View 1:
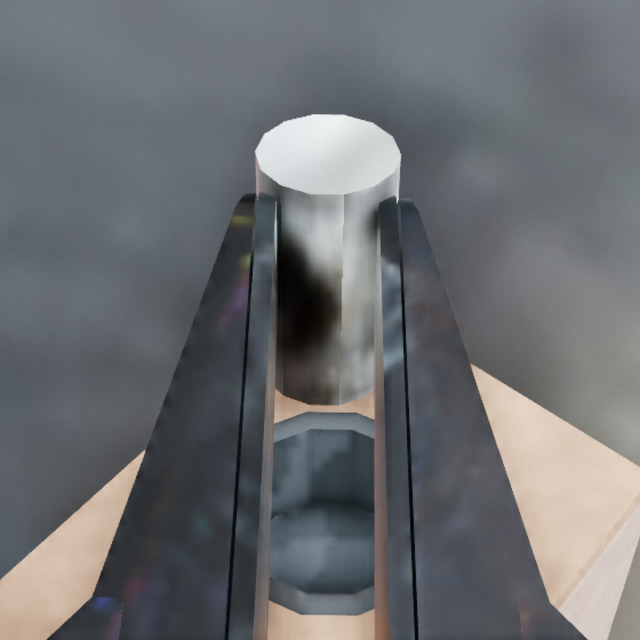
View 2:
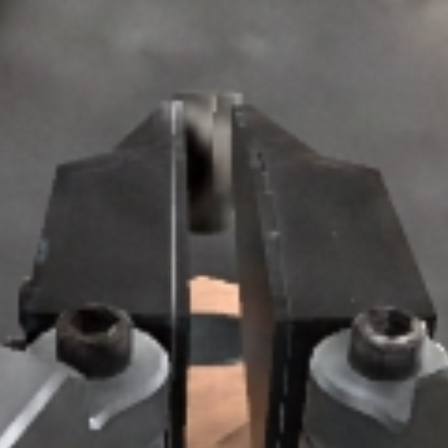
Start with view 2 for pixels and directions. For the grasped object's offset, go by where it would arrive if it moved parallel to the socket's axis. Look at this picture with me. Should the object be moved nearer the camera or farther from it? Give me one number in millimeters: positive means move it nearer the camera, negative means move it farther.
+2.5 mm

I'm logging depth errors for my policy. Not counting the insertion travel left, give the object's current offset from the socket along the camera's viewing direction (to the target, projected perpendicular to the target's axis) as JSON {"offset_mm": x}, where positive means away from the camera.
{"offset_mm": 2.5}

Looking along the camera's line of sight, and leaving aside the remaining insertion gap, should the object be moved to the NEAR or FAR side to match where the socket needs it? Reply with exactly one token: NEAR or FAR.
NEAR

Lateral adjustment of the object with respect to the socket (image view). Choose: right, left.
Right

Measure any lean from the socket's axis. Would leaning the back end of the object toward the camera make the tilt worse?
No

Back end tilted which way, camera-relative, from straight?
Away from the camera.

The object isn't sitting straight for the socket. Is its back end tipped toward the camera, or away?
Away
